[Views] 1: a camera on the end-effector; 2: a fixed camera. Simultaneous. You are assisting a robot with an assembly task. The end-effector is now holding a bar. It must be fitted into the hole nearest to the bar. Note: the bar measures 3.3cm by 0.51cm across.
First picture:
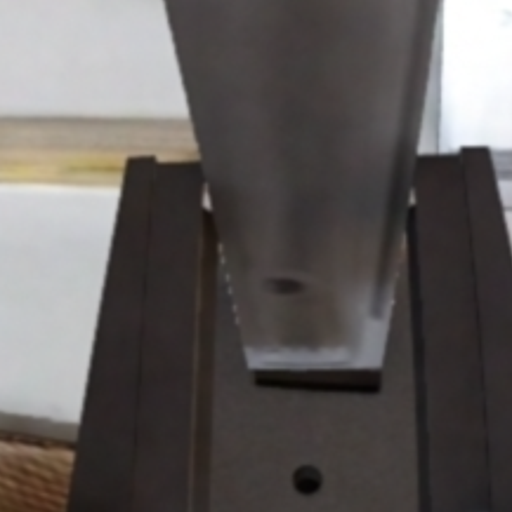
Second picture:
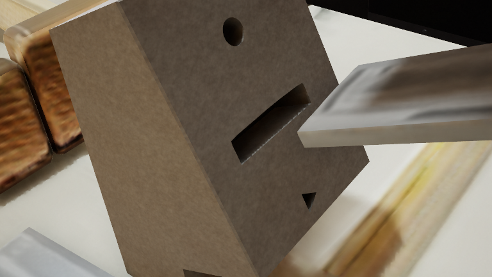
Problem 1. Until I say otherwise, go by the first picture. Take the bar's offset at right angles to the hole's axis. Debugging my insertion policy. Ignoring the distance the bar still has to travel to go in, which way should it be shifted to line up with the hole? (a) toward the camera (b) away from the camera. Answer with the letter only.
b
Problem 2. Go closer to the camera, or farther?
Farther.
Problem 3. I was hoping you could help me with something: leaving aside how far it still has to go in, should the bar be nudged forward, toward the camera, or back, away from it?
back
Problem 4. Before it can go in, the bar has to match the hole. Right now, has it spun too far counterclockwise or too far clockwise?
counterclockwise
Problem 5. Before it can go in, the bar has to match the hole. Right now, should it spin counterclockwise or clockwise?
clockwise
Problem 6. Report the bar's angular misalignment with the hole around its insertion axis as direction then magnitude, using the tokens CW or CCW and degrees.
CCW 4.6
